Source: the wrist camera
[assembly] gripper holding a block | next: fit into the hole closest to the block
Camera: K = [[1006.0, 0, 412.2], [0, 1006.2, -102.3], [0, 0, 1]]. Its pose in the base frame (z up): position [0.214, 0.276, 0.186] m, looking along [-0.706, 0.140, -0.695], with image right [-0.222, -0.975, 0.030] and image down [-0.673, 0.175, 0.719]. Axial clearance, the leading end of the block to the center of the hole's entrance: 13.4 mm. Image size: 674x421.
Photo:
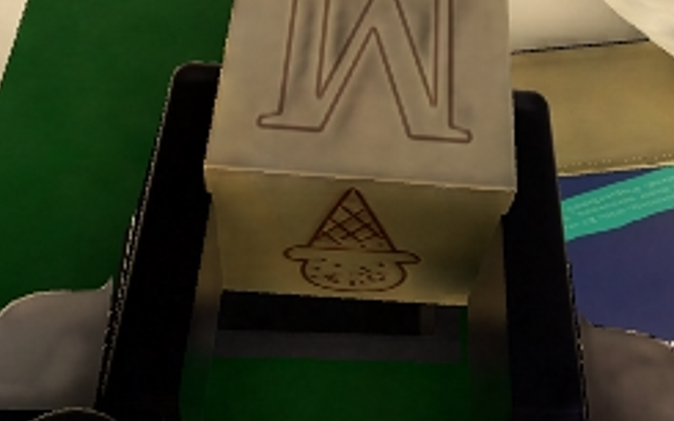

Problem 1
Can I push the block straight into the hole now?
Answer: No. Shift the block 3.8 mm left and 1.3 mm away from the camera. Then slide it straight in.

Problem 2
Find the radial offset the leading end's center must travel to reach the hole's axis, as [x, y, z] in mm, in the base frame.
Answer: [1.2, 3.5, -1.6]

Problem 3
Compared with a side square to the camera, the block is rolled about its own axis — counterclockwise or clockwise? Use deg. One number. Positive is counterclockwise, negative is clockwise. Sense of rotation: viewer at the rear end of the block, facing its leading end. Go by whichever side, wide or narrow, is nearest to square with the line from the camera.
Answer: 3

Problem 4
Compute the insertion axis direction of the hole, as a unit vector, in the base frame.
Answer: [-0.95, 0.32, 0.00]
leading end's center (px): (352, 181)
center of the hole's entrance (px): (320, 218)
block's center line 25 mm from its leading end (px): (367, 73)
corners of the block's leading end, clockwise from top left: (249, 72), (469, 89), (472, 308), (214, 290)
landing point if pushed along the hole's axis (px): (347, 230)
